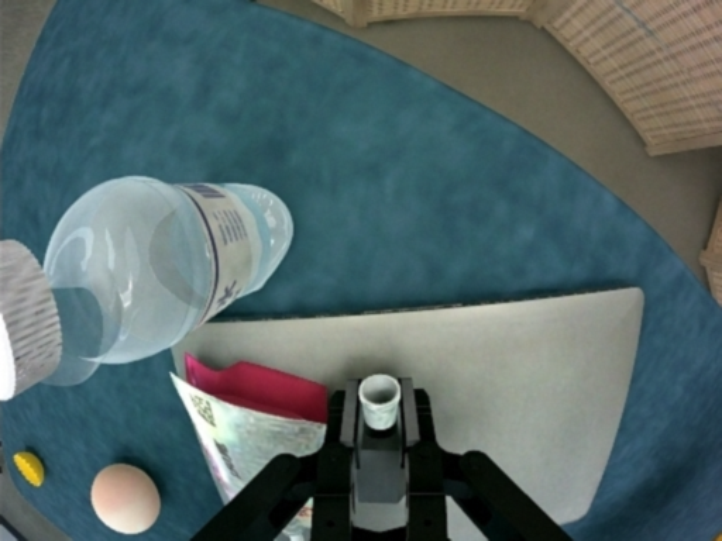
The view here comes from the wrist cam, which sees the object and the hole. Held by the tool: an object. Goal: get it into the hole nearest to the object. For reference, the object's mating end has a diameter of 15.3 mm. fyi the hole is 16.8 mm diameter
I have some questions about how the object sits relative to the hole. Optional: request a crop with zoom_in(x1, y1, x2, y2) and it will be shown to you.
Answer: zoom_in(300, 350, 450, 500)
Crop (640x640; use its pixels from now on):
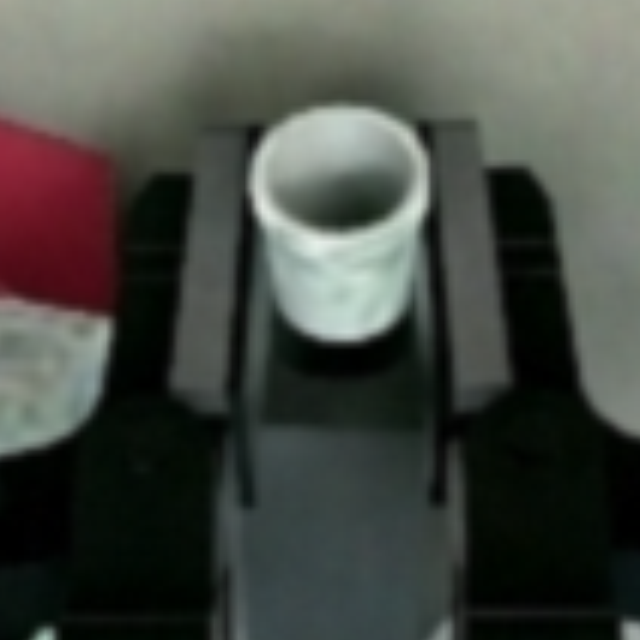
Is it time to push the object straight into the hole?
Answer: No. Tilt the object's tail end 22 degrees away from the camera, pivoting on its leading end. Move the object 5 mm away from the camera. Then slide it straight in.
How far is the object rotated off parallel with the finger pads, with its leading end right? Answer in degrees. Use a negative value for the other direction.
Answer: 0
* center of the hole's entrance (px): x=341, y=335
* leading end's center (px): x=343, y=290
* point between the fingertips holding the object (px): x=341, y=223
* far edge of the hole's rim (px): x=340, y=294
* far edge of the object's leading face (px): x=342, y=236
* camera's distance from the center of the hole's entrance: 17.8 cm
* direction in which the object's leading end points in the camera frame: [0.06, 0.83, 0.55]
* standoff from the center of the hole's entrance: 10 mm
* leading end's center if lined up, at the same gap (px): x=340, y=263
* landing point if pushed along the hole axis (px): x=343, y=363
